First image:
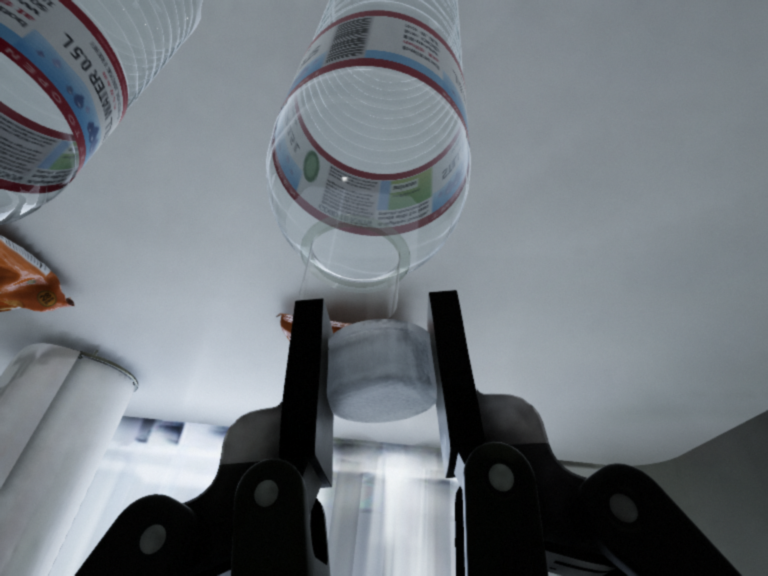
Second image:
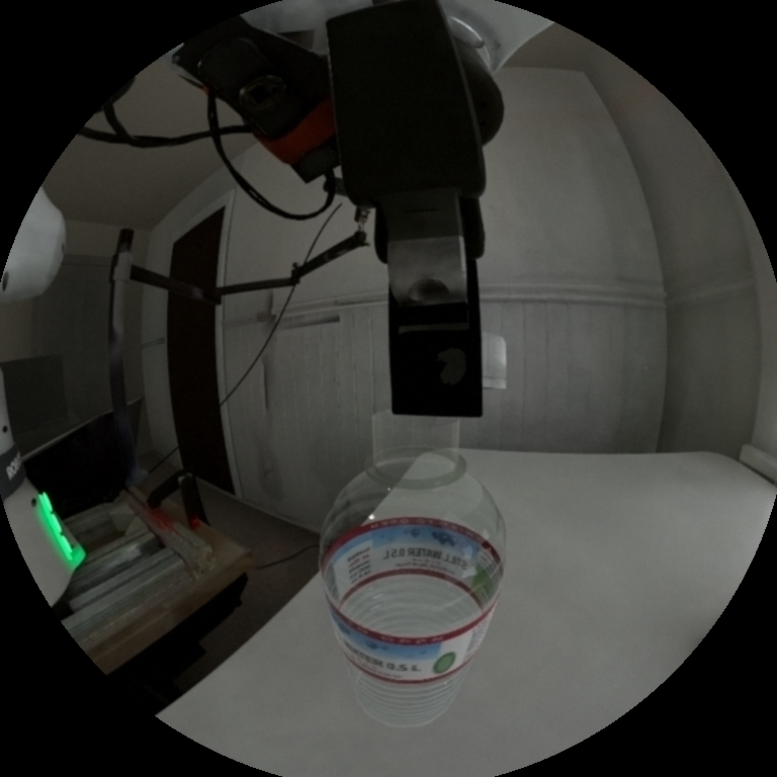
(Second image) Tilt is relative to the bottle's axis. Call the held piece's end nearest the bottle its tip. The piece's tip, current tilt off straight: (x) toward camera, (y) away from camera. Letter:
x
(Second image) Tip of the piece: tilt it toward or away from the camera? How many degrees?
Away, 8.4°
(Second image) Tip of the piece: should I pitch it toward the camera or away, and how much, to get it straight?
Away, 8.4°
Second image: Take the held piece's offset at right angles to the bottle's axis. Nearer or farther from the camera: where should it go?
nearer
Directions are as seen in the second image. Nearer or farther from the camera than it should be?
farther
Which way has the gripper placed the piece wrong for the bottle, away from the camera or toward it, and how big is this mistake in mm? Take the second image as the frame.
Away from the camera, 6.4 mm.
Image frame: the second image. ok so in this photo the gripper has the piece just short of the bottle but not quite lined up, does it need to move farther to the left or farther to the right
farther to the left
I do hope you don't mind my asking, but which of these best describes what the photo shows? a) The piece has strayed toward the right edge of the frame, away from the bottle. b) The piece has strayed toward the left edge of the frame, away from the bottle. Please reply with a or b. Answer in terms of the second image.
a
